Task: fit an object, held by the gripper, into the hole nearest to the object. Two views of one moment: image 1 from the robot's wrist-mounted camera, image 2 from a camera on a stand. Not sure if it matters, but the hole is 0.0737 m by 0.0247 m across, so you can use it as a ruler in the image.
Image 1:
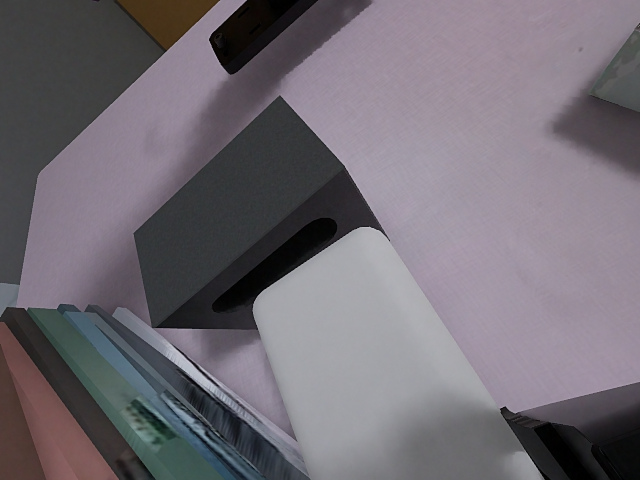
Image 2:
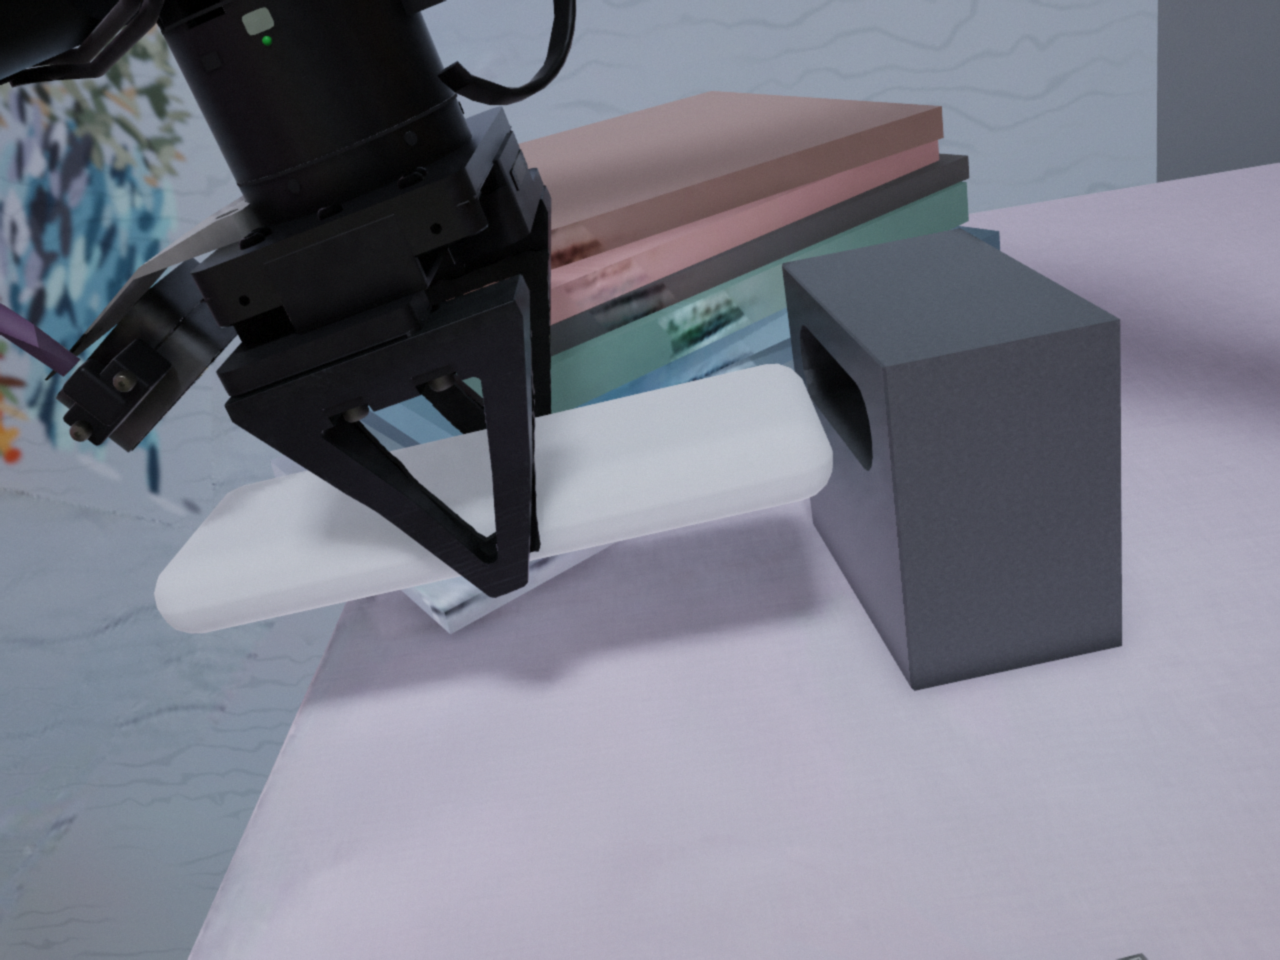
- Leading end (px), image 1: (309, 262)
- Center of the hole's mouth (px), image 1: (275, 269)
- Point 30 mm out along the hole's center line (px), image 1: (303, 324)
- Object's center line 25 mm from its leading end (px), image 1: (333, 312)
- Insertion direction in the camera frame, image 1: [-0.49, -0.72, 0.49]
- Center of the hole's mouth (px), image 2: (833, 393)
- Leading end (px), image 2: (819, 419)
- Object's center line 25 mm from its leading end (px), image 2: (728, 439)
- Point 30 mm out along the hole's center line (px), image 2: (729, 414)
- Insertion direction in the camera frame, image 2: [0.98, -0.20, 0.05]
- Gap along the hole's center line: 8.4 mm
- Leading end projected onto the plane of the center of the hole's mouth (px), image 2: (849, 413)
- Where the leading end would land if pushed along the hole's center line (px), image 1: (300, 248)
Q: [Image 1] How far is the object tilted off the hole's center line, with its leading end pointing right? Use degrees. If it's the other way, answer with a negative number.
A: 4.8
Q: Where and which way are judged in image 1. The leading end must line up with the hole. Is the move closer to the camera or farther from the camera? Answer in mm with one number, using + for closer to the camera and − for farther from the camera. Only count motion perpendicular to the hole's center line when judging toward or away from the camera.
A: -5.2
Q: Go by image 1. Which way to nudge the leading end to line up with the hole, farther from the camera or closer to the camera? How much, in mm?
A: 5.2 mm farther
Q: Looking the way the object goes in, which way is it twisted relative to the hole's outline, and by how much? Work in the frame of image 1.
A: Counterclockwise, 3.3°
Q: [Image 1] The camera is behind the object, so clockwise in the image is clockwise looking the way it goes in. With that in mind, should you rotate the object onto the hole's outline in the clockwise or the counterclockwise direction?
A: Rotate it in the clockwise direction.
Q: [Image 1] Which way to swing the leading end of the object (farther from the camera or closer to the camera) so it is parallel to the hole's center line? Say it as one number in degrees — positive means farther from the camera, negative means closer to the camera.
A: 6.1
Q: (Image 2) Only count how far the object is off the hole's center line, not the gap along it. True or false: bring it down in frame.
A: False
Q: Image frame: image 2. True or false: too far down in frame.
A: True
